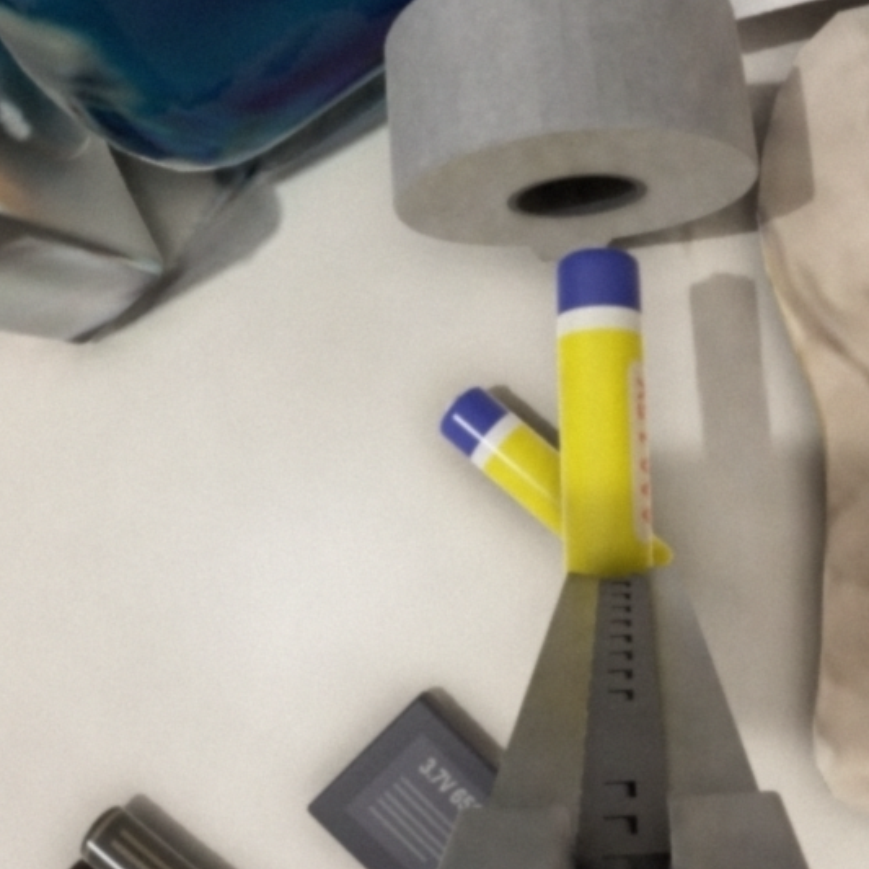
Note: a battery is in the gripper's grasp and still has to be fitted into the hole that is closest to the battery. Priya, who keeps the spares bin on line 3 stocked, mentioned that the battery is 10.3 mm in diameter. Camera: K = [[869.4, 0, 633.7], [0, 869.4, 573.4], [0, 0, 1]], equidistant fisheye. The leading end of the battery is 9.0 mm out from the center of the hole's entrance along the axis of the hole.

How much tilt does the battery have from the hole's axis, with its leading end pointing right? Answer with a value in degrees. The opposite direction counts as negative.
4
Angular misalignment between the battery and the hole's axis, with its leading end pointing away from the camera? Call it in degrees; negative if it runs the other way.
7
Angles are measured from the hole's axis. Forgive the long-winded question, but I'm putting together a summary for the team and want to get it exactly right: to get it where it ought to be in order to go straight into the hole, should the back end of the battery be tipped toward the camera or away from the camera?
Away
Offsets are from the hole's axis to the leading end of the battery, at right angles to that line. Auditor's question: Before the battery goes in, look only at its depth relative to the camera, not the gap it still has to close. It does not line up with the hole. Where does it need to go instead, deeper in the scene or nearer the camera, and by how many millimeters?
Deeper in the scene, 5.3 mm
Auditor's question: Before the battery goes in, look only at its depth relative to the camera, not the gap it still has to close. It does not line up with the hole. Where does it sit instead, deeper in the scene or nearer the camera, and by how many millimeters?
Nearer the camera, 5.3 mm
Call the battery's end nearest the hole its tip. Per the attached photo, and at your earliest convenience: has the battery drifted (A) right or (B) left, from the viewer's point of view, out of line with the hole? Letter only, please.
A
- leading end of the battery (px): (597, 250)
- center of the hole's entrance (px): (577, 197)
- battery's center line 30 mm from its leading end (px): (605, 492)
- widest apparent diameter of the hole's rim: 124 px
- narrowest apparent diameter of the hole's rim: 38 px
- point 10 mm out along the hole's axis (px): (584, 269)
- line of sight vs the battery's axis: 69°
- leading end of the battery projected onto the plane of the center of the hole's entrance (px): (590, 182)
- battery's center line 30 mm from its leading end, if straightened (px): (624, 492)
